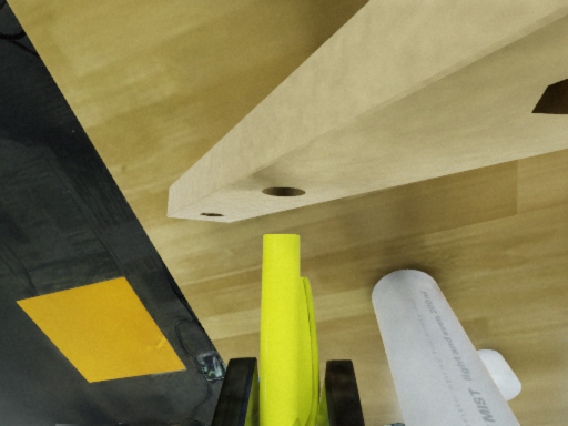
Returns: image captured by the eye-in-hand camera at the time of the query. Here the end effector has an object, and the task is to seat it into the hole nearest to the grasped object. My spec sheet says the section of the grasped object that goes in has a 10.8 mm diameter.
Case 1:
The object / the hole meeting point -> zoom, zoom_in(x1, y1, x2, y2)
zoom_in(120, 120, 410, 410)
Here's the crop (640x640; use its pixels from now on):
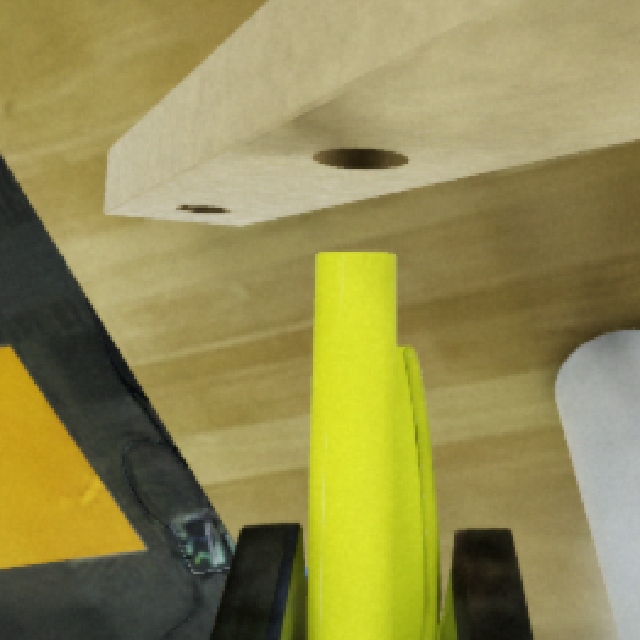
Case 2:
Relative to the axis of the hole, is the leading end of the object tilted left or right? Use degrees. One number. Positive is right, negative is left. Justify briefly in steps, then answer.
Leading end at [356, 253]
30 mm back along its center line: [354, 489]
If it were straight, that would be at [349, 490]
The difference has a component of 5.9 px right
At about 7.89 px/mm, that's 5.9 / 7.89 = 0.7 mm
Its rear end leans asin(0.7 / 30) = 1° that way, so its leading end points left
Answer: -1
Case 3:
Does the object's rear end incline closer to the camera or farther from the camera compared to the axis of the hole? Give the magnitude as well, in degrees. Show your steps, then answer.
Leading end at [356, 253]
30 mm back along its center line: [354, 489]
If it were straight, that would be at [349, 490]
The difference has a component of 1.0 px farther from the camera
At about 2.33 px/mm, that's 1.0 / 2.33 = 0.4 mm
Its rear end leans asin(0.4 / 30) = 1° that way, so its leading end points closer to the camera
Answer: Farther, 1 deg
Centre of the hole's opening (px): [360, 159]
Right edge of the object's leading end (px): [396, 253]
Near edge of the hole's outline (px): [360, 148]
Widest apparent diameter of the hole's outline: 97 px
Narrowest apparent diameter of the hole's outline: 21 px
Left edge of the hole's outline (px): [311, 158]
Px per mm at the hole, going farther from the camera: 1.5
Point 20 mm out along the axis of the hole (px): [356, 300]
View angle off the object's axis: 87 deg
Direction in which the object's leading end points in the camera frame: [0.00, -0.99, 0.13]
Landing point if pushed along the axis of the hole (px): [359, 151]
